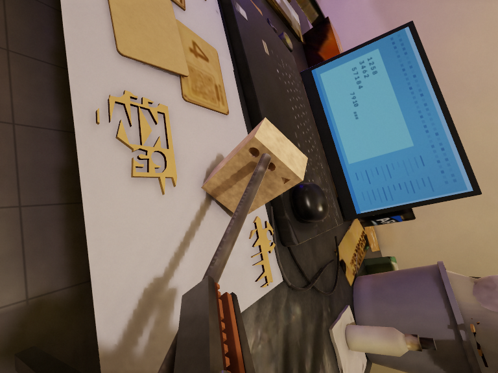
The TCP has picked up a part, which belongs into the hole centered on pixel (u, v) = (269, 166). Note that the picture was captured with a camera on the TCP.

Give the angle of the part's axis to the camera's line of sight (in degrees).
44.8°

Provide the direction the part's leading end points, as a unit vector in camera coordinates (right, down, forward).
[0.34, -0.73, 0.60]

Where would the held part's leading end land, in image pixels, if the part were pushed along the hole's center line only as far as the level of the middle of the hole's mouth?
(267, 154)

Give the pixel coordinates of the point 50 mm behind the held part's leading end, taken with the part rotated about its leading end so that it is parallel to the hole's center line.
(245, 204)

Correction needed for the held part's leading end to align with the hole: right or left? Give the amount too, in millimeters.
right, 5.2 mm

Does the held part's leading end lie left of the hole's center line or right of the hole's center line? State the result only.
left

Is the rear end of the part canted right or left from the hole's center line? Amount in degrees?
left, 0.6°

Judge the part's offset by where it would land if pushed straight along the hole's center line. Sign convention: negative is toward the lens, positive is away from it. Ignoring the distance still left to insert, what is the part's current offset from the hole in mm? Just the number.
-10.2

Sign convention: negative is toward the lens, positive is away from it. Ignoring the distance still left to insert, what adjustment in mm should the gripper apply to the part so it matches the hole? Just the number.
10.2

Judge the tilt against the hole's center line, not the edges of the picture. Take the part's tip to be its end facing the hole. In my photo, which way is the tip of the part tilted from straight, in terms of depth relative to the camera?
Toward the camera
